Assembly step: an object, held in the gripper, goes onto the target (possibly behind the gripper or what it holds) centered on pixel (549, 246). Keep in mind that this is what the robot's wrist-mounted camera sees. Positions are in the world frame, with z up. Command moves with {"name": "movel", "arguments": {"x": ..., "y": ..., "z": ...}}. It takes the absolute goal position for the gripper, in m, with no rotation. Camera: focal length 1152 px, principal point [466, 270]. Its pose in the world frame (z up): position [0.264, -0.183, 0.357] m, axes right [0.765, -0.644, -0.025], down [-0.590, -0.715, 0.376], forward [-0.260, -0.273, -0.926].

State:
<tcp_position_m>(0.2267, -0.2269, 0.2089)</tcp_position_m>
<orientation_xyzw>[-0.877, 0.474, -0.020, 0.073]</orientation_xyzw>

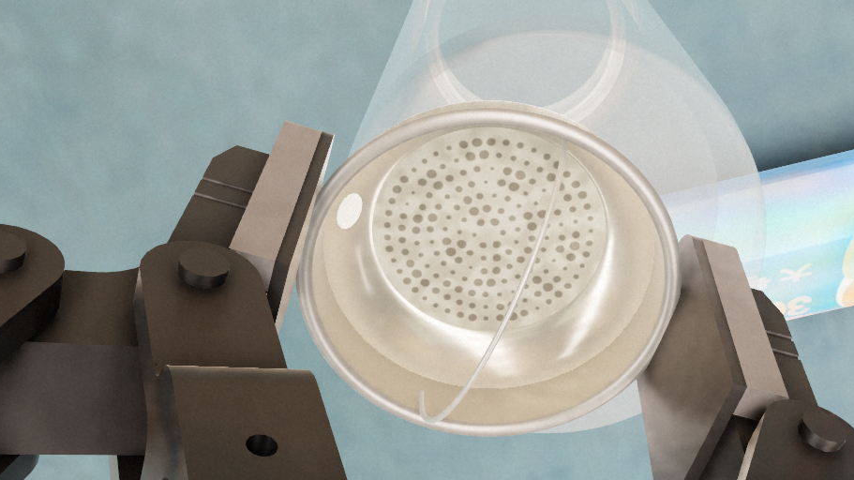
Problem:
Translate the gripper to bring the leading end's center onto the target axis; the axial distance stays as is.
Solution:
{"name": "movel", "arguments": {"x": 0.2304, "y": -0.2368, "z": 0.2089}}
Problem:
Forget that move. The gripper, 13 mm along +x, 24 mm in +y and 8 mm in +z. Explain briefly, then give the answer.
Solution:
Now at (0.2267, -0.2269, 0.2089)
Move by (0.0130, 0.0240, 0.0080)
x: 0.2267 + 0.0130 = 0.2397
y: -0.2269 + 0.0240 = -0.2029
z: 0.2089 + 0.0080 = 0.2169
Final answer: {"name": "movel", "arguments": {"x": 0.2397, "y": -0.2029, "z": 0.2169}}
